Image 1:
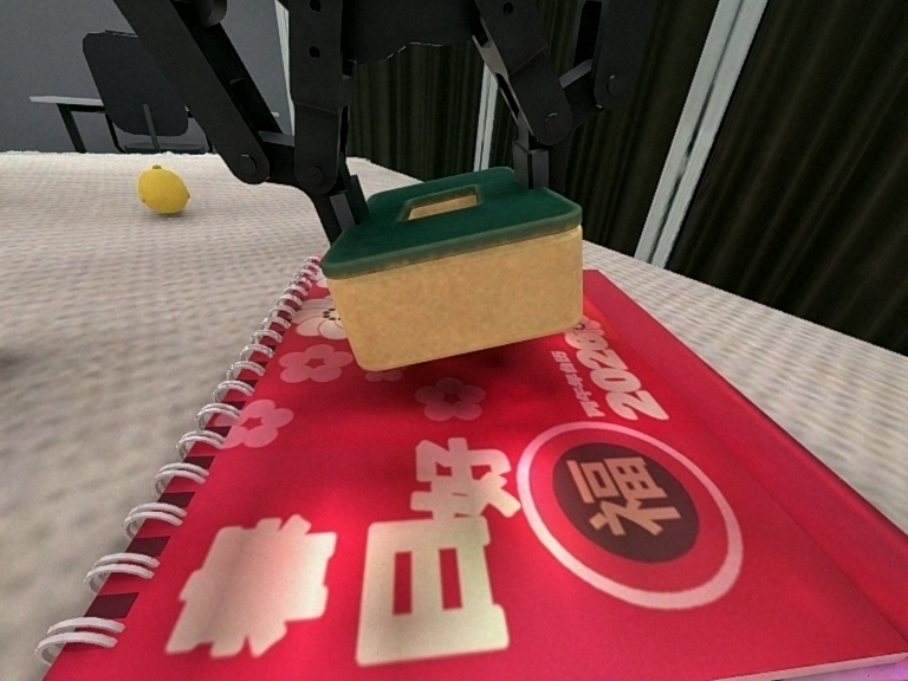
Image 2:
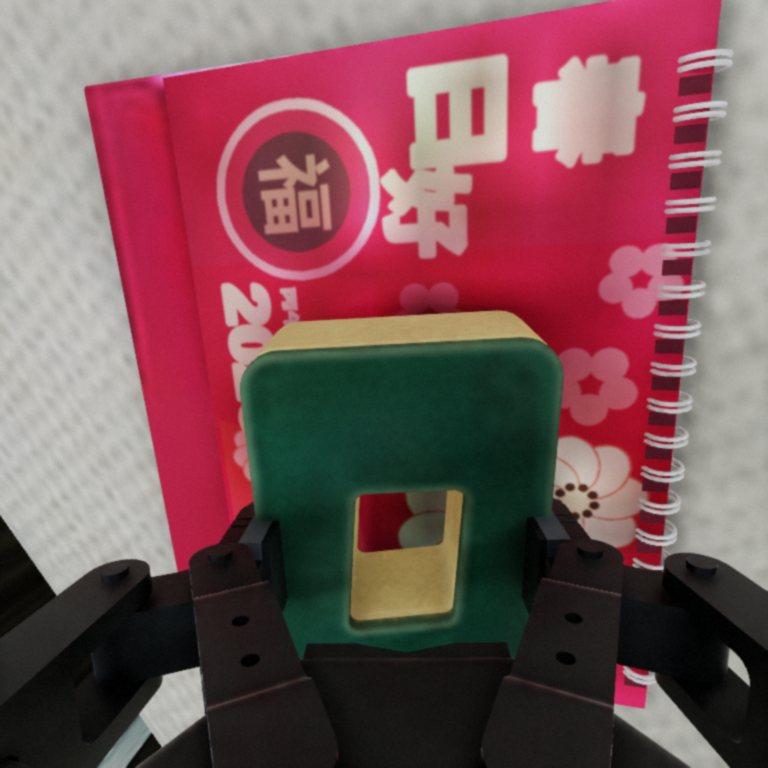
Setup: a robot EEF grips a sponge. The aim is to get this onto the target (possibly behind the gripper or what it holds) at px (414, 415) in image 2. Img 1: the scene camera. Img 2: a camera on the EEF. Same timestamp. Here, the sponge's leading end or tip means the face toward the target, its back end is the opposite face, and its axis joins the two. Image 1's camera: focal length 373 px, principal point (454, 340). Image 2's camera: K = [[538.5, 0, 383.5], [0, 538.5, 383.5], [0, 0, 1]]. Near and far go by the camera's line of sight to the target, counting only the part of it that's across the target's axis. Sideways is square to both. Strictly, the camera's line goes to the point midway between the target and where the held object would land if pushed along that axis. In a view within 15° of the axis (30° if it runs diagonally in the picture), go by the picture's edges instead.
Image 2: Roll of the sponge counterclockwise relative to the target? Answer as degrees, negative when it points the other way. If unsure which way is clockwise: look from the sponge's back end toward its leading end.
-2.2
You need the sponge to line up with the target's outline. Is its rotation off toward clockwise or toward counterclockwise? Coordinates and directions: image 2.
It's off toward clockwise.
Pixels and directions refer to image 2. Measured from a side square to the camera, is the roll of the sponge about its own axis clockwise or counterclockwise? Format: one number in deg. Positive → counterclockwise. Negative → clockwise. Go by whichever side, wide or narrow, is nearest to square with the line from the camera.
-0.4
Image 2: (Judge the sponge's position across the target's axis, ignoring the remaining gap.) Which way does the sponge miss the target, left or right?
right
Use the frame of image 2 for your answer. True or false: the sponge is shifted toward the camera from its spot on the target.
False
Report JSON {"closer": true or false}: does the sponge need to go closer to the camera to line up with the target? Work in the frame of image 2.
{"closer": true}
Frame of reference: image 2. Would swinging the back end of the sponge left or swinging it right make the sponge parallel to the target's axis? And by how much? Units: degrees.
Left, 13.4°
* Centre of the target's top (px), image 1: (458, 346)
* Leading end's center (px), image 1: (457, 281)
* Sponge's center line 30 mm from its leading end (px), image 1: (443, 206)
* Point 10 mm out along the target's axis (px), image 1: (460, 323)
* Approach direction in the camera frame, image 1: [-0.07, 0.86, 0.51]
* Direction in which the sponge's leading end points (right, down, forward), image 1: [0.18, 0.84, 0.51]
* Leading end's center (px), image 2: (401, 500)
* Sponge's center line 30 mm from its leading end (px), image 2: (403, 566)
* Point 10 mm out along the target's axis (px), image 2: (406, 427)
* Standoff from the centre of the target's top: 19 mm
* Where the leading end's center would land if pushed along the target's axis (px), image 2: (415, 471)
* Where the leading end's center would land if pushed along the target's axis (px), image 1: (454, 321)
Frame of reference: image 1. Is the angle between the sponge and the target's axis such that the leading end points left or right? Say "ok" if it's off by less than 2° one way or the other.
Right
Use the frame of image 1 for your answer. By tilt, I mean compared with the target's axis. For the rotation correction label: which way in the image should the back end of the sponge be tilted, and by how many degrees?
Right, 14.4°
